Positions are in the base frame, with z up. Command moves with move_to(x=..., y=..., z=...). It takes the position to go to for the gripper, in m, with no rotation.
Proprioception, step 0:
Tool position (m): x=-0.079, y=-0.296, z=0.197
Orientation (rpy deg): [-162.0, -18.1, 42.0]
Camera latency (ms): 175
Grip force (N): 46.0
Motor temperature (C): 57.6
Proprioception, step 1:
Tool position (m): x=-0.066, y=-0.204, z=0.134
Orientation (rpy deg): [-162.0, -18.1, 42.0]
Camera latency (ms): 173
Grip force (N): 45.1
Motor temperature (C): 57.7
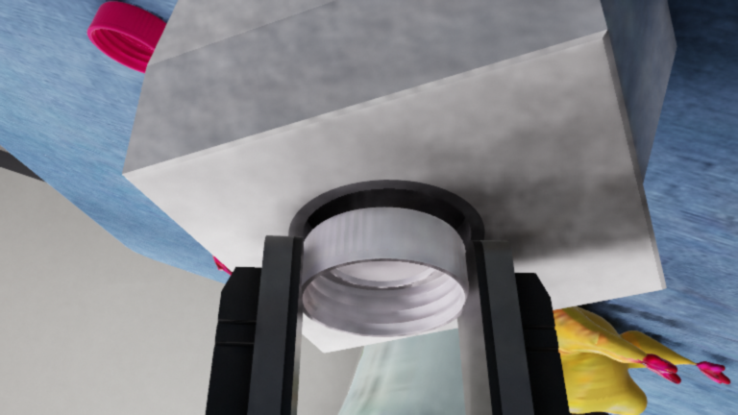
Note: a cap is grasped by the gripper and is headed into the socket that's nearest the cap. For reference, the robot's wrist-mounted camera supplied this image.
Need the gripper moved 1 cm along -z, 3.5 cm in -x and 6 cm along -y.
move_to(x=-0.101, y=-0.264, z=0.124)

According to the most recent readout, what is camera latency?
173 ms
